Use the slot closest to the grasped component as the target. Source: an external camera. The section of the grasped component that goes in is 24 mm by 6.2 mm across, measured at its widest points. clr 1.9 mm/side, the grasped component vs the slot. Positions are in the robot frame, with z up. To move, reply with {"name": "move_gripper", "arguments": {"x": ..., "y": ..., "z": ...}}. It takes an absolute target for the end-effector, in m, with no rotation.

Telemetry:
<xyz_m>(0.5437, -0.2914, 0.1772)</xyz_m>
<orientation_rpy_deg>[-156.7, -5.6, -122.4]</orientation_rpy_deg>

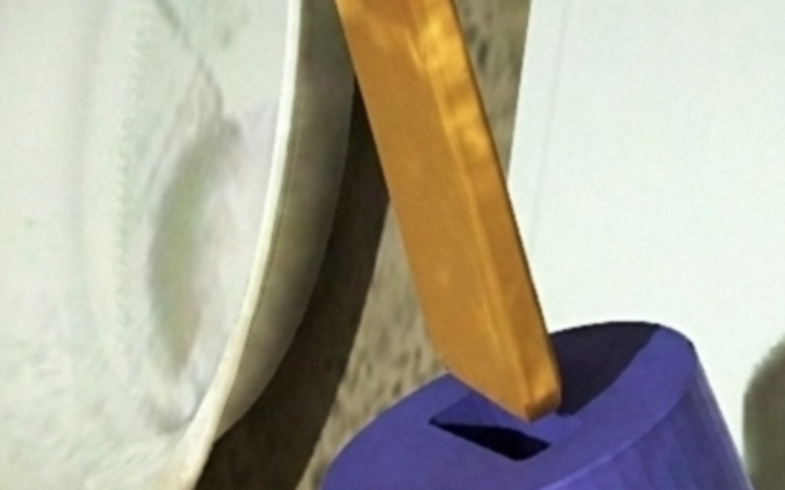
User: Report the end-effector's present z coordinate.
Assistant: 0.1772 m
